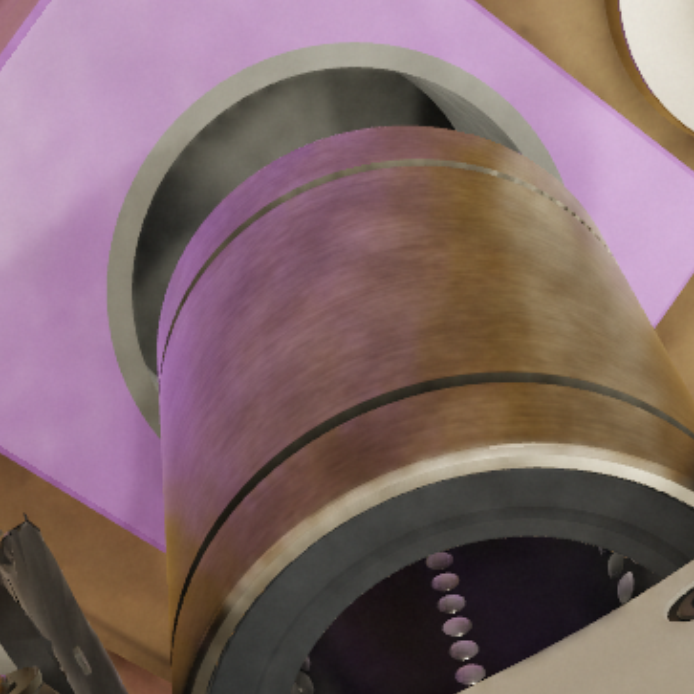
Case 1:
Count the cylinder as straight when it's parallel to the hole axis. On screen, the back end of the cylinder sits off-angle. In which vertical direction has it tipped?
Down
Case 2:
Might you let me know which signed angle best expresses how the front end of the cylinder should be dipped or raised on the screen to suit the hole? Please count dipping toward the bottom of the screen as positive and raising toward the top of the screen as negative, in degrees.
+13°
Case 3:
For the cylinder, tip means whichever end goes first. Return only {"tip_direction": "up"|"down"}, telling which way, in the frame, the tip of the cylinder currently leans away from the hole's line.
{"tip_direction": "up"}
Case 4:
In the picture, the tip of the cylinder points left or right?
right
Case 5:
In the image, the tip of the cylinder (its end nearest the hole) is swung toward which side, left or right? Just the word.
right
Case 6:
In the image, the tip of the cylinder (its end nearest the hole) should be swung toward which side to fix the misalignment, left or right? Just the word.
left
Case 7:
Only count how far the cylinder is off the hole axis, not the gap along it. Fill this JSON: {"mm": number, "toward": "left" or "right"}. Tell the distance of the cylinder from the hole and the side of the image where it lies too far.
{"mm": 2.2, "toward": "left"}
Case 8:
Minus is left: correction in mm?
2.2 mm
